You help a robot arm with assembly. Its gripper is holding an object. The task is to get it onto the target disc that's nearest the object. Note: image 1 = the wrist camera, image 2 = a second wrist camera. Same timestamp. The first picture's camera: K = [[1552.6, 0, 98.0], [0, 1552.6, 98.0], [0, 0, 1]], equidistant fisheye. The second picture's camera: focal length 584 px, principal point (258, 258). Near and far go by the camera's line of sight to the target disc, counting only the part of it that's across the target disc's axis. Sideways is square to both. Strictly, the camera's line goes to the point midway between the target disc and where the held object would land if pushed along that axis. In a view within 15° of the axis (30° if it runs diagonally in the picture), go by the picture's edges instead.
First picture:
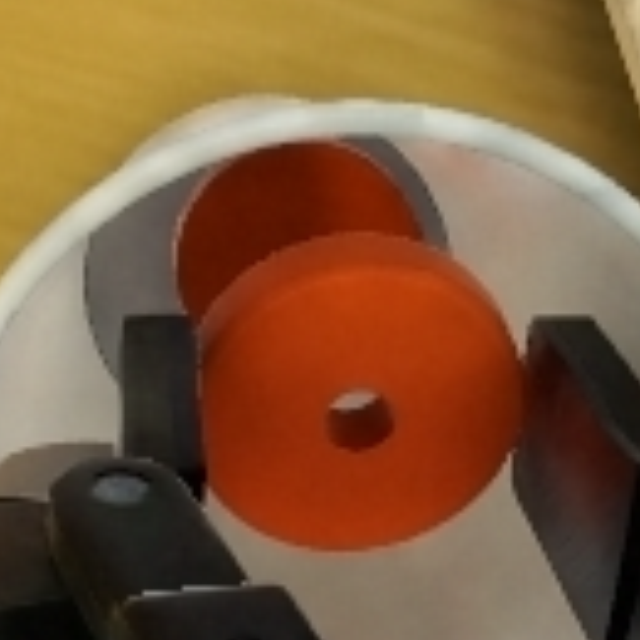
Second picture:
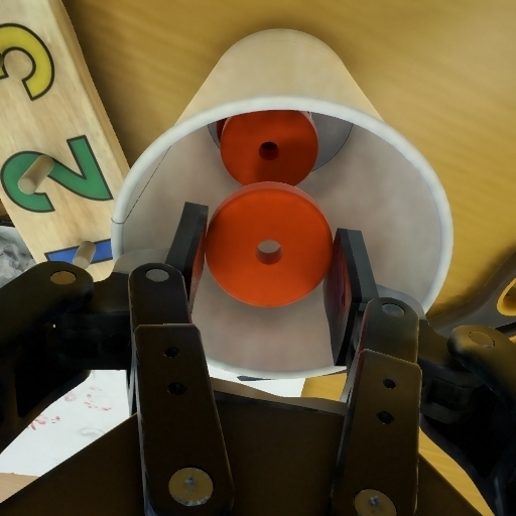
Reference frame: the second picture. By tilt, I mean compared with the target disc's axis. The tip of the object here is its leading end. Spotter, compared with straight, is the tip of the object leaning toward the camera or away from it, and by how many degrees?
Away from the camera, 12°
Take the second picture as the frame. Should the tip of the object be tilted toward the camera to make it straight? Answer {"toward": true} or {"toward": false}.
{"toward": true}
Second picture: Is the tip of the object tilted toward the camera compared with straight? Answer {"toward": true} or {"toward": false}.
{"toward": false}
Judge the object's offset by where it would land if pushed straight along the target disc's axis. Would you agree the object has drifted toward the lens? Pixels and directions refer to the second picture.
No
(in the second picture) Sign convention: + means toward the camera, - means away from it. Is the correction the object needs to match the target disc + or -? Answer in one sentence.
The correction is +.
